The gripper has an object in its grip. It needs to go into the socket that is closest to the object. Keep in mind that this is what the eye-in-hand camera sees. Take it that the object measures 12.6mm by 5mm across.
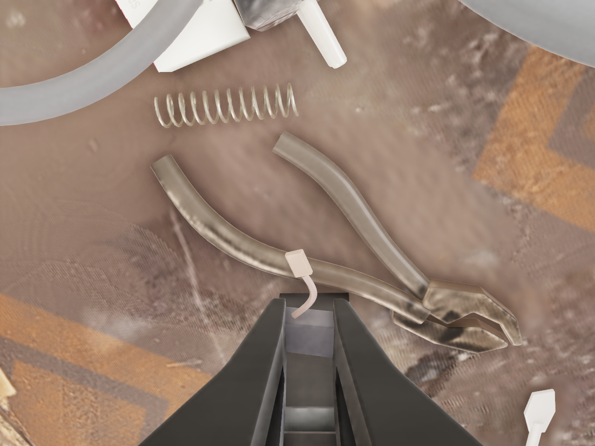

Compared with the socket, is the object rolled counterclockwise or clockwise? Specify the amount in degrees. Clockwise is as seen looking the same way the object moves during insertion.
Clockwise, 8 deg
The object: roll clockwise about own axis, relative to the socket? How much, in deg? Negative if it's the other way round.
+8
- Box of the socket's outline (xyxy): [280, 408, 345, 431]
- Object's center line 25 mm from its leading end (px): (306, 265)
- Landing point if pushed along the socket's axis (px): (312, 420)
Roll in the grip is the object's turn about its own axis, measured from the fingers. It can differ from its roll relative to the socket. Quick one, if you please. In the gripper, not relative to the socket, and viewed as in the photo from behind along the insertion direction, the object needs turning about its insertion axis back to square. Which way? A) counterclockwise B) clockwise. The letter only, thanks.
A
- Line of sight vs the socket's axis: 50 deg
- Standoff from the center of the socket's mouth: 21.0 mm
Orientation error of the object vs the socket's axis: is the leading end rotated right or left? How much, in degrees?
0 deg
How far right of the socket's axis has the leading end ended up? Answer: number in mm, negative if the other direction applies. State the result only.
-0.3
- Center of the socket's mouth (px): (313, 419)
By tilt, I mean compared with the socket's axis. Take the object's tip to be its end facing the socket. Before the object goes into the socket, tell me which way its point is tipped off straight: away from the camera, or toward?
Away
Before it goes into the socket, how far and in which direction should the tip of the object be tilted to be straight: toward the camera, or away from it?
17° toward the camera
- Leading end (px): (309, 347)
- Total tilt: 17 deg
